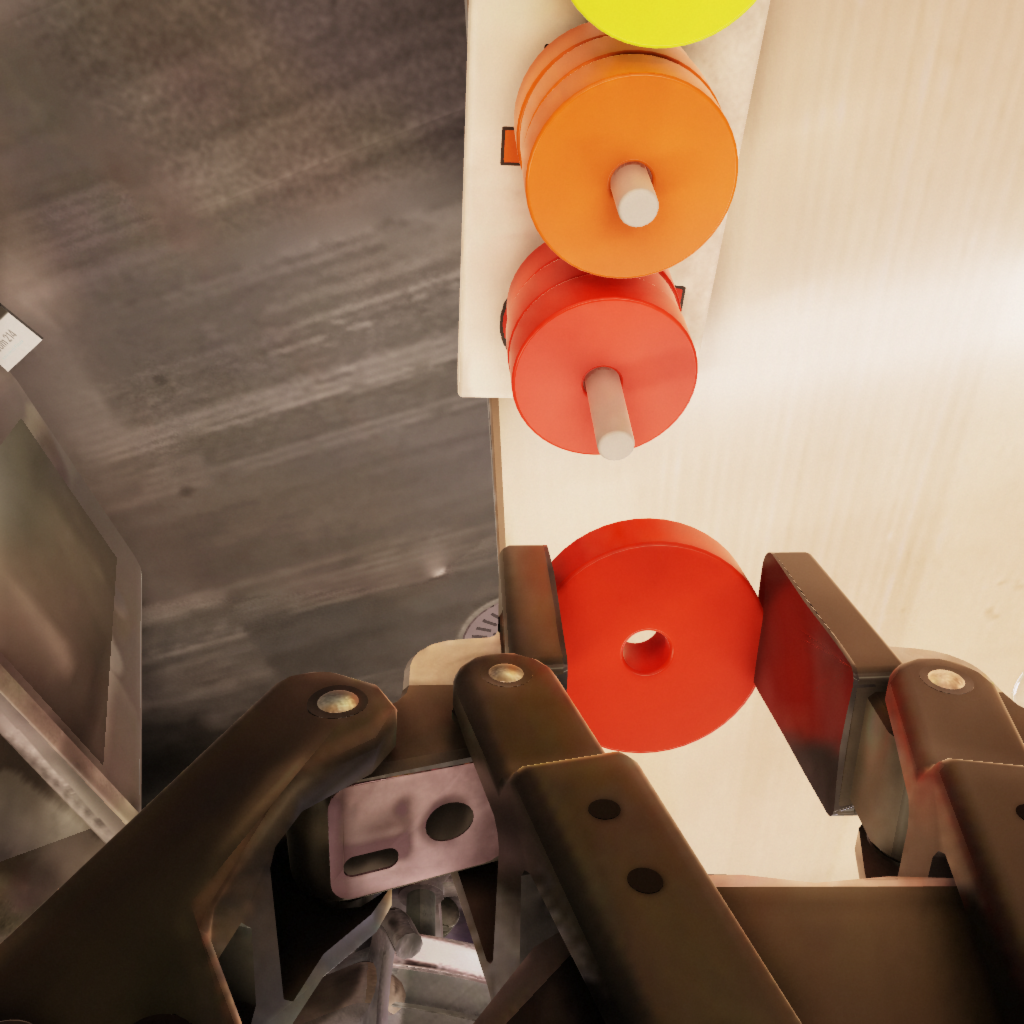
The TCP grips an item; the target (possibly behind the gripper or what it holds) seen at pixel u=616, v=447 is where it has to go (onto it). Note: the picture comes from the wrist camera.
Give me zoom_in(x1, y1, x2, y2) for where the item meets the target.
zoom_in(410, 330, 920, 840)
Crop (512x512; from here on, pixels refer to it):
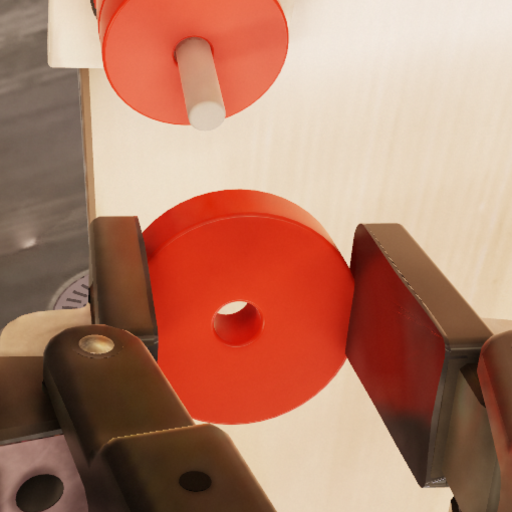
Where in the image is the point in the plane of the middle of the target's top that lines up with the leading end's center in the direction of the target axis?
(202, 157)
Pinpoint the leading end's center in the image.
(230, 293)
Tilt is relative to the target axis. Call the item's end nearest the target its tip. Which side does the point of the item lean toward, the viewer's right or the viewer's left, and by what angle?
The viewer's left, 4°
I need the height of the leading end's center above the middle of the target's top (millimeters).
35 mm
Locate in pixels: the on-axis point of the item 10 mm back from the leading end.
(241, 323)
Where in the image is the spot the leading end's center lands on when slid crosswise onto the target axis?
(236, 252)
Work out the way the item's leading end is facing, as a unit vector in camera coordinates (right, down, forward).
[-0.05, -0.37, 0.93]
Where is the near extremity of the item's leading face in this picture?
(205, 191)
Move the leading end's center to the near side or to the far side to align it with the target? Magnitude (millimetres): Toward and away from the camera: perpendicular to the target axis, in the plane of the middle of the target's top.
Near side, 9 mm
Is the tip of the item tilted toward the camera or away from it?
away
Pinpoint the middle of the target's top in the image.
(207, 117)
